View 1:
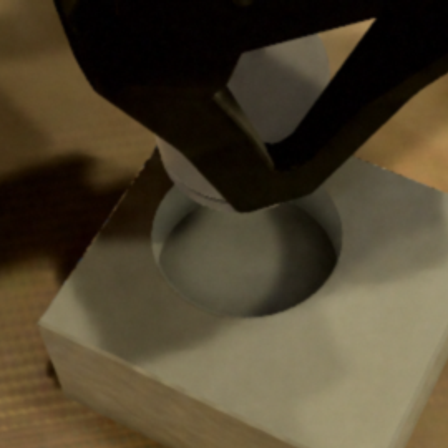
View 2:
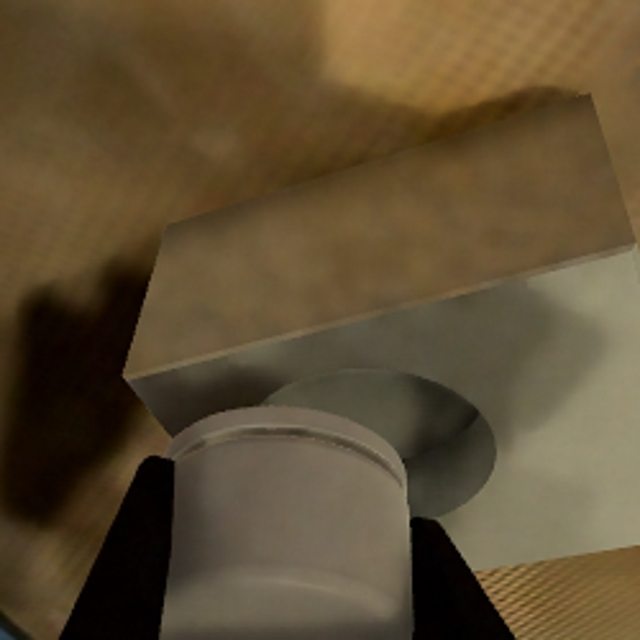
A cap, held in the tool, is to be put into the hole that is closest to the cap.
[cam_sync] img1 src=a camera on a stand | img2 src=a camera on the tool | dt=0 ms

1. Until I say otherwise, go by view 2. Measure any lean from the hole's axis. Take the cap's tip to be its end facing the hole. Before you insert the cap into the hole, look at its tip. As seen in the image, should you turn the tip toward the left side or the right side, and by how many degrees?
The right side, 2 degrees

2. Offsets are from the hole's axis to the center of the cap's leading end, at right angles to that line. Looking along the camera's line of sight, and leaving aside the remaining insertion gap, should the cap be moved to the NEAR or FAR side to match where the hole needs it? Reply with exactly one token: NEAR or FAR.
FAR

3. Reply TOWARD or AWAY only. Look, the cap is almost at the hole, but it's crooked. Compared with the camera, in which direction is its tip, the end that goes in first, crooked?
TOWARD

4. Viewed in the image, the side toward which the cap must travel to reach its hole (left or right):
Right

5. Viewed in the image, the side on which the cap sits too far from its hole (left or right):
Left

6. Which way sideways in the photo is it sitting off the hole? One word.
left
